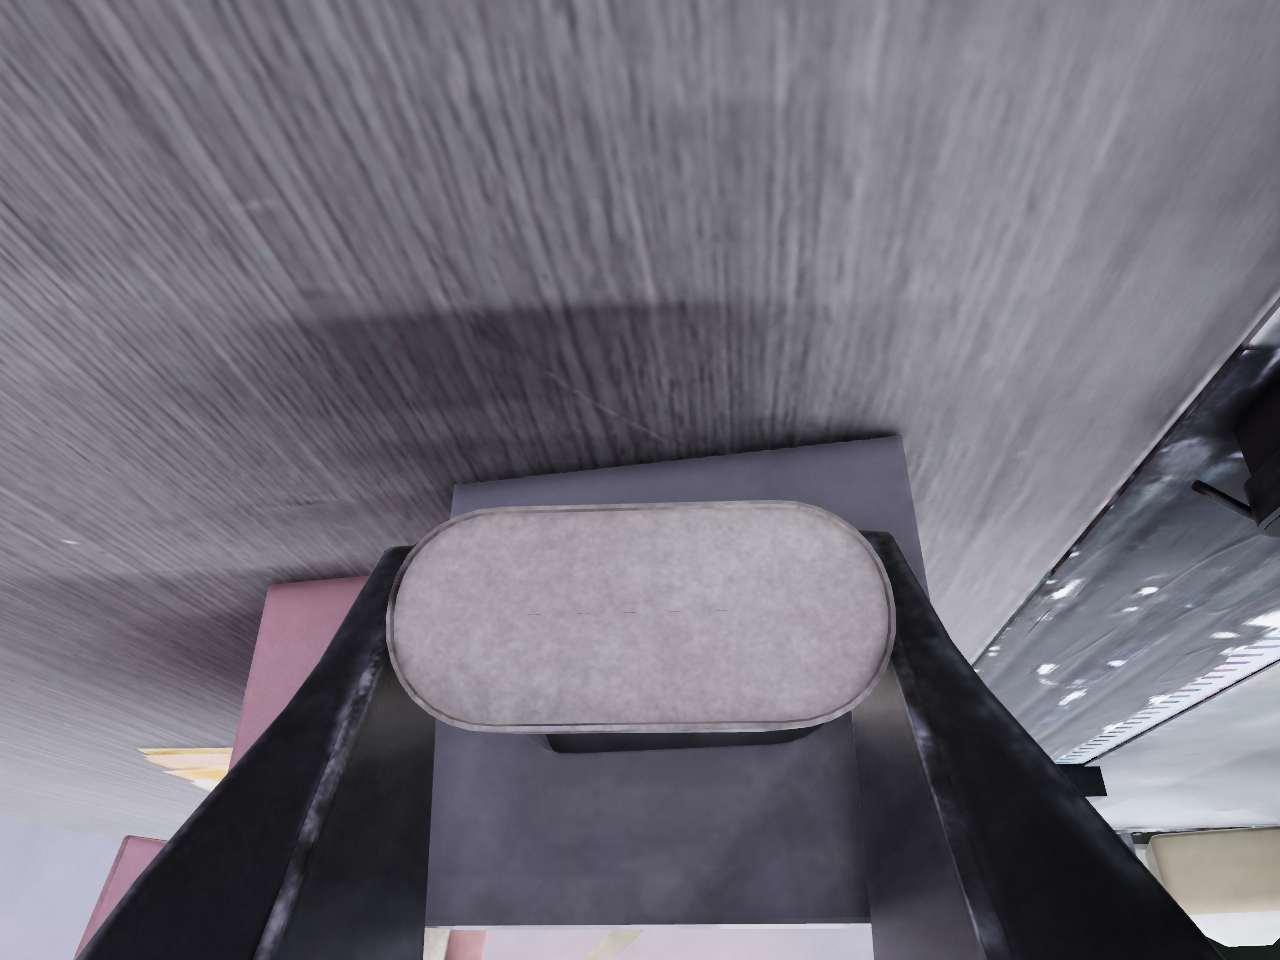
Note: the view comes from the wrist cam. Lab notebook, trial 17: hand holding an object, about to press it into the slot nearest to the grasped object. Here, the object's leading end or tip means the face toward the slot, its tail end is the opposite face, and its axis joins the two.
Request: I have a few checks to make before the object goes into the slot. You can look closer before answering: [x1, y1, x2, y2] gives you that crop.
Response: [460, 310, 1110, 960]
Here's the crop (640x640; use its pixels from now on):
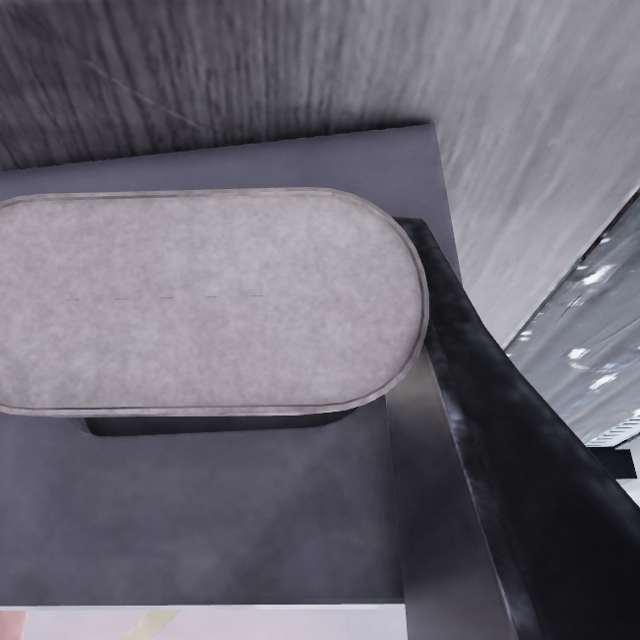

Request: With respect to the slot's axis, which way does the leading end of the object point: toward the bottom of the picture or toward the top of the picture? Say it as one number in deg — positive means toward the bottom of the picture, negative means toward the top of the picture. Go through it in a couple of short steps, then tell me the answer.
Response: Leading end at [186, 328]
30 mm back along its center line: [178, 308]
If it were straight, that would be at [148, 270]
The difference has a component of 37.8 px toward the bottom of the picture
At about 5.95 px/mm, that's 37.8 / 5.95 = 6.4 mm
Its tail end leans asin(6.4 / 30) = 12° that way, so its leading end points toward the top of the picture
=> -12

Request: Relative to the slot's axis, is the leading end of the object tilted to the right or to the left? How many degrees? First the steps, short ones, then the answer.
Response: Leading end at [186, 328]
30 mm back along its center line: [178, 308]
If it were straight, that would be at [148, 270]
The difference has a component of 29.1 px to the right
At about 6.15 px/mm, that's 29.1 / 6.15 = 4.7 mm
Its tail end leans asin(4.7 / 30) = 9° that way, so its leading end points to the left
=> 9° left

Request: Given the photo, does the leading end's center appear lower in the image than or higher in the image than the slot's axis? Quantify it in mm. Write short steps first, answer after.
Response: Leading end at [186, 328], slot at [206, 351]
Gap along the axis ≈ 24.1 mm
Pushed straight in, it lands at [209, 363]
Its miss has a component of 12.0 px toward the bottom of the picture
Scale that way ≈ 4.55 px/mm
Offset = 12.0 / 4.55 = 2.6 mm
=> 2.6 mm lower
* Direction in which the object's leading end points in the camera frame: [0.05, 0.29, 0.96]
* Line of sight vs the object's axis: 6°
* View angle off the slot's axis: 20°
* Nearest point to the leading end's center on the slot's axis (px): [183, 315]
